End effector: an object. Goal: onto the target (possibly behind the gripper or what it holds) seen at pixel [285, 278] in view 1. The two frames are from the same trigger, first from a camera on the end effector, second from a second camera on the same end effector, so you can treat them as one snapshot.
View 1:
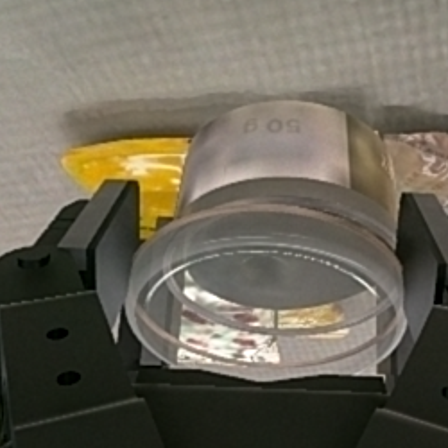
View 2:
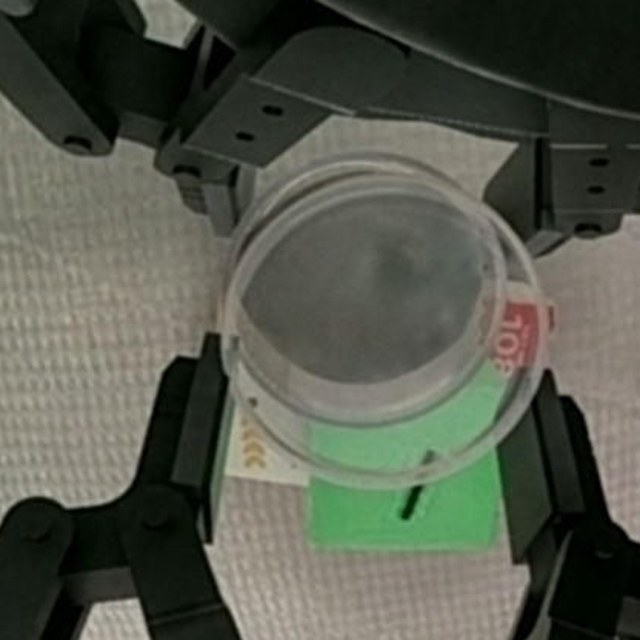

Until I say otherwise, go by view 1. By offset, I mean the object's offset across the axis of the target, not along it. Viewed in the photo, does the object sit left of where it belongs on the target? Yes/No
Yes

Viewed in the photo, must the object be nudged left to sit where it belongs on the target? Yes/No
No

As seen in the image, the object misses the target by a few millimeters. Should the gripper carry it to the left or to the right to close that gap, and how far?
To the right, 4 mm

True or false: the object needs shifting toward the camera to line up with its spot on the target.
False

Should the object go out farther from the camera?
Yes

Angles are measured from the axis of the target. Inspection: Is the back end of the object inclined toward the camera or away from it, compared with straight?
The back end is inclined 3° toward the camera.

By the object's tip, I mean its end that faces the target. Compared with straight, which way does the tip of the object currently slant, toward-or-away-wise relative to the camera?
Away from the camera
